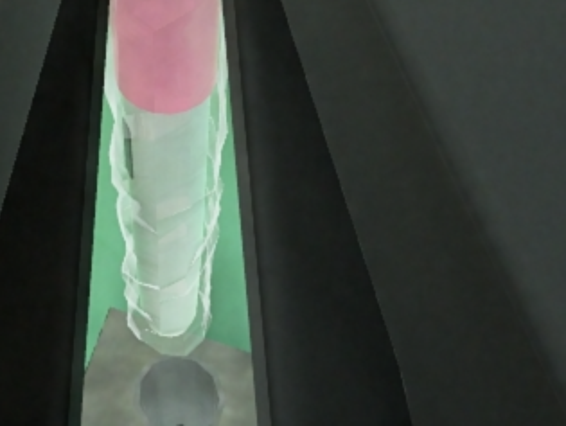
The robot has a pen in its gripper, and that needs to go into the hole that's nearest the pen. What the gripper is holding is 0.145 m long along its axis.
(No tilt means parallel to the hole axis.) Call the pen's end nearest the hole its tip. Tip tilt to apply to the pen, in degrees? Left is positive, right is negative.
-1.8°
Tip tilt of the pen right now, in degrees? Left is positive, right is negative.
+1.8°
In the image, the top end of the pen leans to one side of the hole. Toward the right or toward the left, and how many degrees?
Toward the right, 1.8°
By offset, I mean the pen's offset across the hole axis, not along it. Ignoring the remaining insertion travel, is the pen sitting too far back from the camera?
Yes.
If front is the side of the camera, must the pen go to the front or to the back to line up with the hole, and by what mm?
To the front, 1.8 mm.
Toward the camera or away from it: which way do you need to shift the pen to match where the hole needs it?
Toward
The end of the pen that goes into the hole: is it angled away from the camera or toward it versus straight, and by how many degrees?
Away from the camera, 6.8°
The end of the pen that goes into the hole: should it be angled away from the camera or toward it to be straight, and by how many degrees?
Toward the camera, 6.8°
